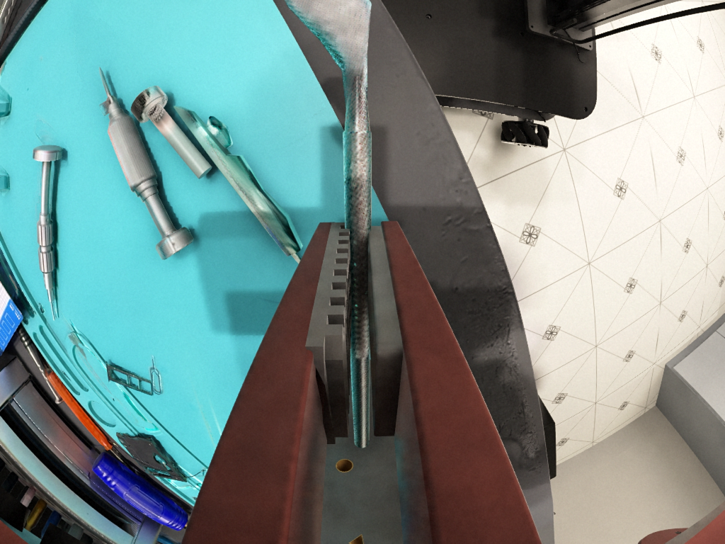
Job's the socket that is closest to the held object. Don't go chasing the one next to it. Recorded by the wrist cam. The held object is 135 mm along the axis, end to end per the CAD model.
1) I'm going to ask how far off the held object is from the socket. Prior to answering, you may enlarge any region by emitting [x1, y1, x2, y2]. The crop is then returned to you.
[280, 360, 410, 490]
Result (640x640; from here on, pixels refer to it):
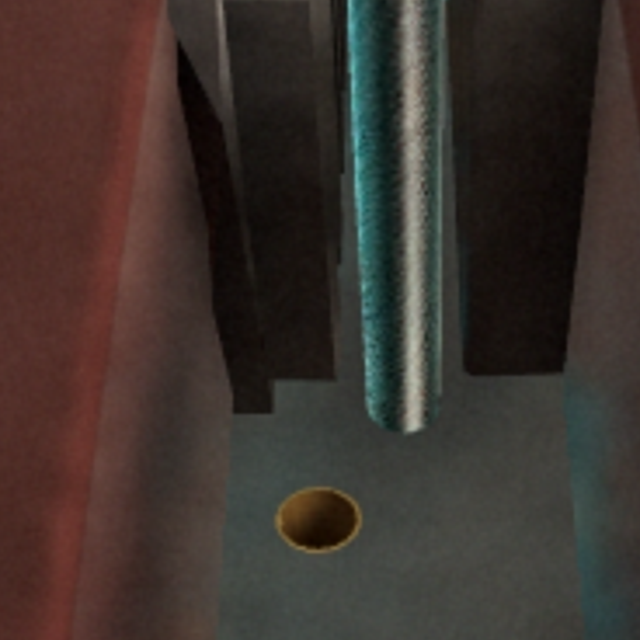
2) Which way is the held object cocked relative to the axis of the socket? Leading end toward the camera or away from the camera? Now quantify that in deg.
6° away
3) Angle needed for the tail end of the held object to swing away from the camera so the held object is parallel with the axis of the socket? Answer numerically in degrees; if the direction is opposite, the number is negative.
6
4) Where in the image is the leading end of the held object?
(403, 408)
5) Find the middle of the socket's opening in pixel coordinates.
(318, 519)
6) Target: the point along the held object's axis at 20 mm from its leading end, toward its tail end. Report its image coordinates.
(400, 249)
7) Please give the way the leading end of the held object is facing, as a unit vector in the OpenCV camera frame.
[0.01, 0.88, 0.47]
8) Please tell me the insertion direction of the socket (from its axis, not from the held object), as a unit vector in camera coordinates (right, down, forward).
[0.02, 0.92, 0.38]
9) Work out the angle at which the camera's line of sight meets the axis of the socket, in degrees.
34
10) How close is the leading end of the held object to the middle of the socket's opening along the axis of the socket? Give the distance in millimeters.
15.3 mm
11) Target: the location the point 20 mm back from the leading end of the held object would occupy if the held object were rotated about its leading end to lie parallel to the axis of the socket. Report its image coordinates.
(396, 227)
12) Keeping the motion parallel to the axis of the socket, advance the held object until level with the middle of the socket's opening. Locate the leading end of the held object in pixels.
(408, 517)
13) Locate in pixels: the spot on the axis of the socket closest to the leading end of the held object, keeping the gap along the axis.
(306, 409)
